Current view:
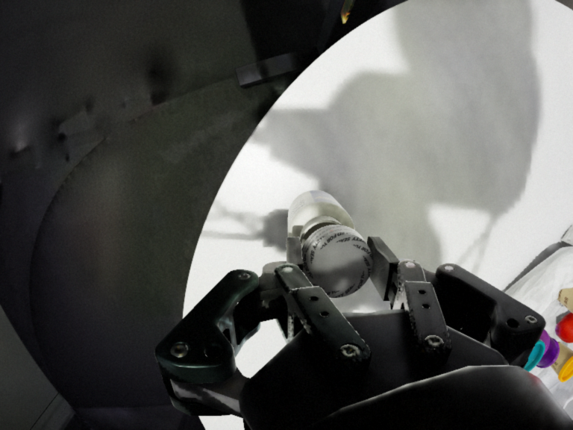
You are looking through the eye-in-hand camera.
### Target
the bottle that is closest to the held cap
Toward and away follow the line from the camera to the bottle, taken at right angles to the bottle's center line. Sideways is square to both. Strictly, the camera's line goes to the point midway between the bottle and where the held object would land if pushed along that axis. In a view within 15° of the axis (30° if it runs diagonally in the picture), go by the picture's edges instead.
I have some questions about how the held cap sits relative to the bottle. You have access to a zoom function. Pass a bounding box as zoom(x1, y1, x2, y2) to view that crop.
zoom(260, 180, 390, 310)
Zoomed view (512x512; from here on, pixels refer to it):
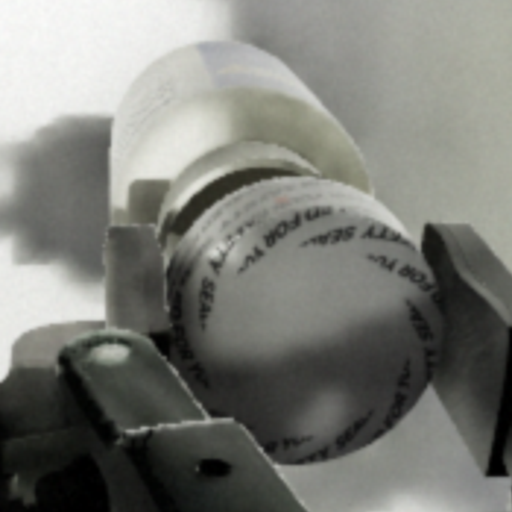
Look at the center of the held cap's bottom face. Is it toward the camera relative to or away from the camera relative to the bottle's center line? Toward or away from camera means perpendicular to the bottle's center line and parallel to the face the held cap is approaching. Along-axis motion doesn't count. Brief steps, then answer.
Leading end at (287, 293), bottle at (259, 261)
Gap along the axis ≈ 6.6 mm
Pushed straight on, it lands at (281, 278)
Its miss has a component of 23.2 px away from the camera
Scale that way ≈ 6.02 px/mm
Offset = 23.2 / 6.02 = 3.9 mm
=> Away
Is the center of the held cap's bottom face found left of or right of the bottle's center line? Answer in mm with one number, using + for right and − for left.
2.1
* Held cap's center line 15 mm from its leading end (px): (305, 337)
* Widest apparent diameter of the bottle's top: 212 px
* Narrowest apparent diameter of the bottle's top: 198 px
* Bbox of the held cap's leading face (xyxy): [165, 175, 405, 400]
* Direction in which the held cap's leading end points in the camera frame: [-0.02, -0.29, 0.96]
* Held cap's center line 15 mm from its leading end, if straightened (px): (302, 330)
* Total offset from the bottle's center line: 4.4 mm
